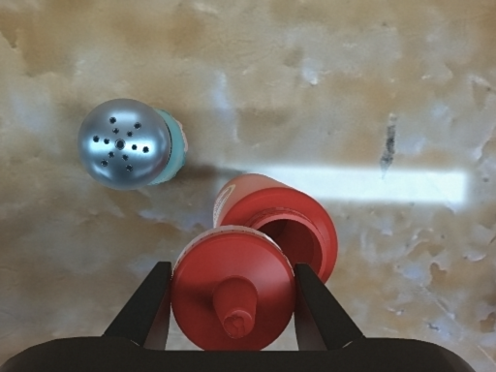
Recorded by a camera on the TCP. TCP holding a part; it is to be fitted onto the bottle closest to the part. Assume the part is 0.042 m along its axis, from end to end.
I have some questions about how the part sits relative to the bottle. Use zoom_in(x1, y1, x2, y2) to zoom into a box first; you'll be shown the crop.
zoom_in(130, 92, 410, 372)
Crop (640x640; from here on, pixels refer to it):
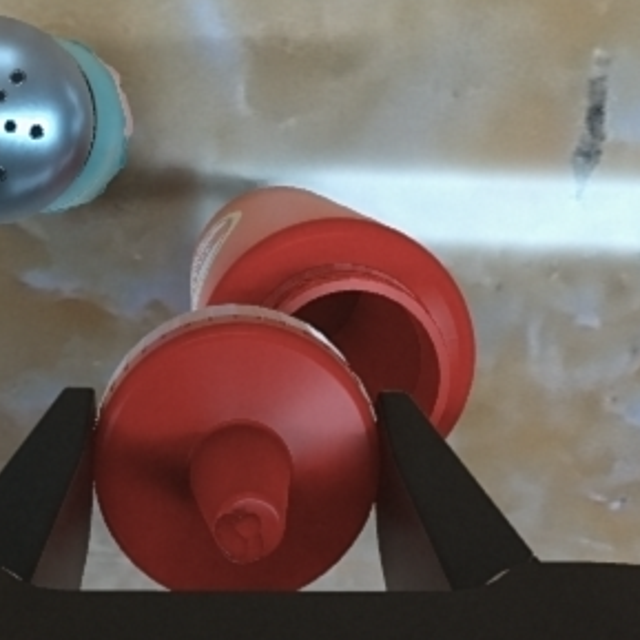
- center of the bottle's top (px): [351, 378]
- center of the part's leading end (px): [232, 436]
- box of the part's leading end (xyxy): [97, 303, 366, 567]
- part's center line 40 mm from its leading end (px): [250, 538]
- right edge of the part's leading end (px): [367, 433]
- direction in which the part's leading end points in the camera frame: [-0.08, -0.08, 0.99]
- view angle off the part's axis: 16°
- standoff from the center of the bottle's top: 7 mm
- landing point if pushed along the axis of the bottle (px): [230, 423]
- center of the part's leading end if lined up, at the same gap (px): [359, 389]

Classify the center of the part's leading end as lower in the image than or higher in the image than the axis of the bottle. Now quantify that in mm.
lower, 7 mm

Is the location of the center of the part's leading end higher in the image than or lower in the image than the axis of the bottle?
lower
